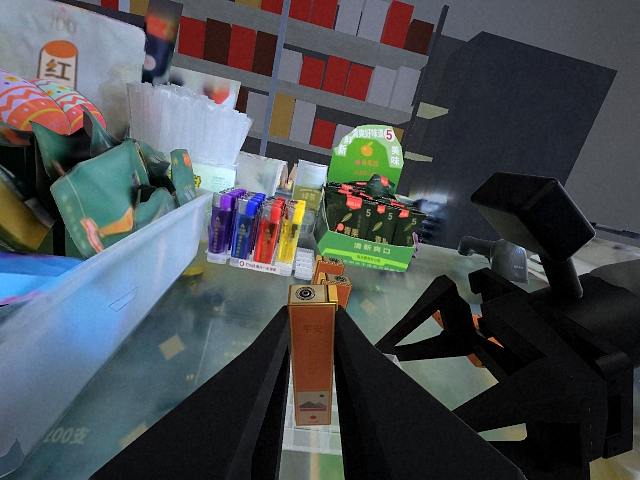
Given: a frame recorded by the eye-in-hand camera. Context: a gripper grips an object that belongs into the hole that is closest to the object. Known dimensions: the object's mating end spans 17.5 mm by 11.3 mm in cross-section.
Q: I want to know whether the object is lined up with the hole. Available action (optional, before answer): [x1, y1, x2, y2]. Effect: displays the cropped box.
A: [260, 290, 450, 480]
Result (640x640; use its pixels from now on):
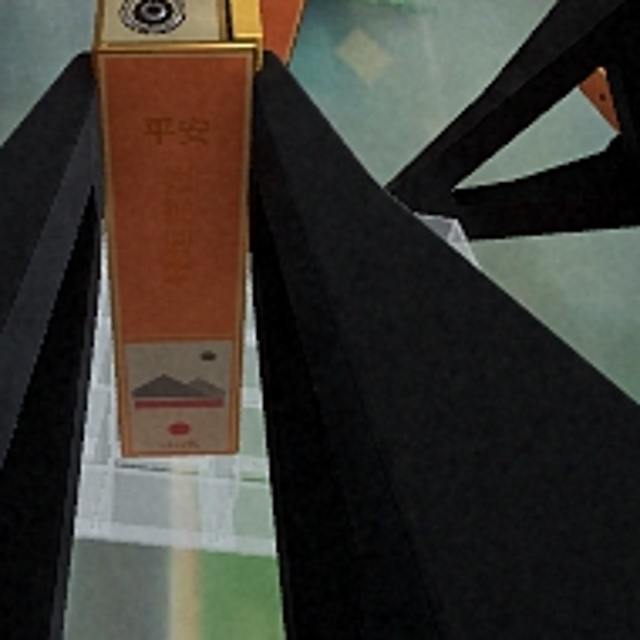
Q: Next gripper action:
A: Tilt the object's back end 9 deg right and 17 deg away from the camera, pivoting on its leading end. Move the object 2.1 mm away from the camera. Then slide it straight in.
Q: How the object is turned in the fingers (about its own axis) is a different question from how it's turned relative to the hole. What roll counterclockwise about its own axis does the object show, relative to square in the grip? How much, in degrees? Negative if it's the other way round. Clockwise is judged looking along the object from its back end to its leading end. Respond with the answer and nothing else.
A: 1
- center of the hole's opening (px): [174, 433]
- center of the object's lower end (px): [179, 419]
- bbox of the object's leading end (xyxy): [120, 380, 239, 460]
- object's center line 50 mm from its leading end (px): [177, 201]
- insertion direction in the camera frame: [-0.22, 0.94, 0.28]
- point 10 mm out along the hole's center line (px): [188, 383]
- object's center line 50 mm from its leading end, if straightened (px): [258, 140]
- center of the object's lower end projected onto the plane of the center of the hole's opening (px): [172, 445]
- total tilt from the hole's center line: 19 deg
